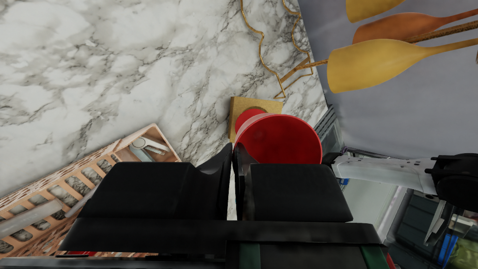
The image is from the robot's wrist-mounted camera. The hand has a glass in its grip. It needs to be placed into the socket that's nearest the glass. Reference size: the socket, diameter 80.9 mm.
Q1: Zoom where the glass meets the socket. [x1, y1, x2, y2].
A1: [190, 80, 290, 180]
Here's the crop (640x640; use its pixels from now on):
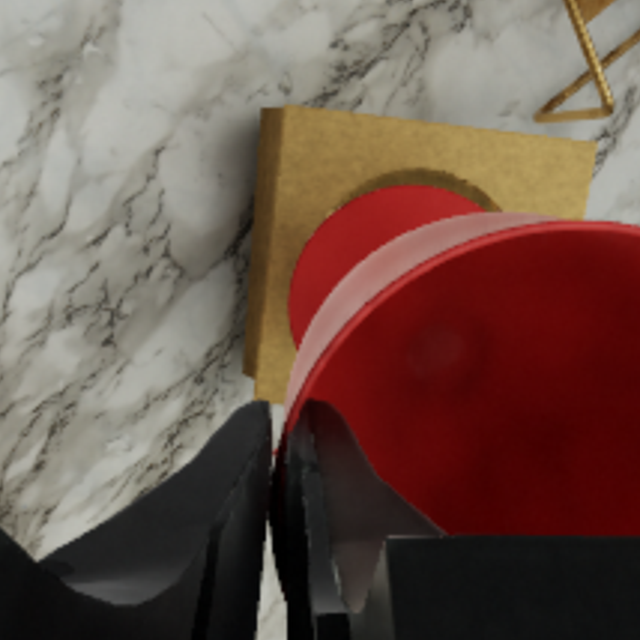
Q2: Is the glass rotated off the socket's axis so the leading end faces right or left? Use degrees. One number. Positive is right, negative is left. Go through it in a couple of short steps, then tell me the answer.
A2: Leading end at (407, 305)
50 mm back along its center line: (433, 340)
If it were straight, that would be at (432, 339)
The difference has a component of 1.1 px right
At about 3.74 px/mm, that's 1.1 / 3.74 = 0.3 mm
Its tail end leans asin(0.3 / 50) = 0° that way
Answer: 0
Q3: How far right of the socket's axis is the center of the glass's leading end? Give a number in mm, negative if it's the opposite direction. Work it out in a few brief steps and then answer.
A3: Leading end at (407, 305), socket at (414, 278)
Gap along the axis ≈ 53.3 mm
Pushed straight in, it lands at (389, 280)
Its miss has a component of 25.6 px left
Scale that way ≈ 2.66 px/mm
Offset = 25.6 / 2.66 = 9.6 mm
Answer: -9.6
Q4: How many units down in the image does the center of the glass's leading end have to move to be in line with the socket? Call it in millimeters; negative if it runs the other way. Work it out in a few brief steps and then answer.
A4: Leading end at (407, 305), socket at (414, 278)
Gap along the axis ≈ 53.3 mm
Pushed straight in, it lands at (389, 280)
Its miss has a component of 1.6 px down in the image
Scale that way ≈ 2.65 px/mm
Offset = 1.6 / 2.65 = 0.6 mm
Answer: -0.6
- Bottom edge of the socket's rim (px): (412, 382)
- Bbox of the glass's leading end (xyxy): [288, 184, 526, 419]
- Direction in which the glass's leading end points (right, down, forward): [-0.04, -0.23, 0.97]
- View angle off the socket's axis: 12 degrees
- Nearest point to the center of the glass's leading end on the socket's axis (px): (437, 303)
